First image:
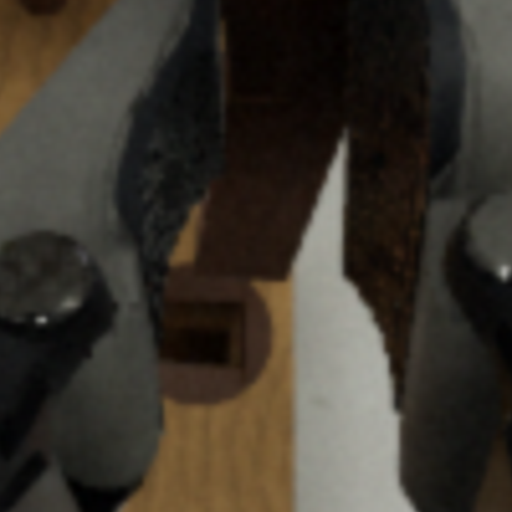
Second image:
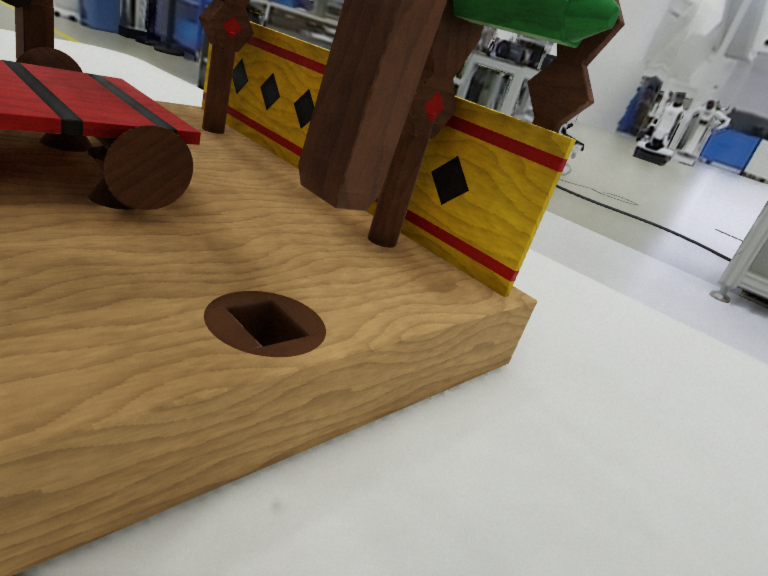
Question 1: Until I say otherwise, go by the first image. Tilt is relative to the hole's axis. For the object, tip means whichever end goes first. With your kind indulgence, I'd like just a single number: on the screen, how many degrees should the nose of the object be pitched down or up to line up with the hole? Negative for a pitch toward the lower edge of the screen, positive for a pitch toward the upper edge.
+5°

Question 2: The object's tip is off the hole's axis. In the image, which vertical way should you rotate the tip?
Up

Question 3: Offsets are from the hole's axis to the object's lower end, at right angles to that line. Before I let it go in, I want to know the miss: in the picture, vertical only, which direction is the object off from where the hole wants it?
Up

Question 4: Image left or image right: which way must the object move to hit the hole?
Image left

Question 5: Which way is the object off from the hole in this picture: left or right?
right

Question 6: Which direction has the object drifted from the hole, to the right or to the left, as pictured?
It has drifted to the right.
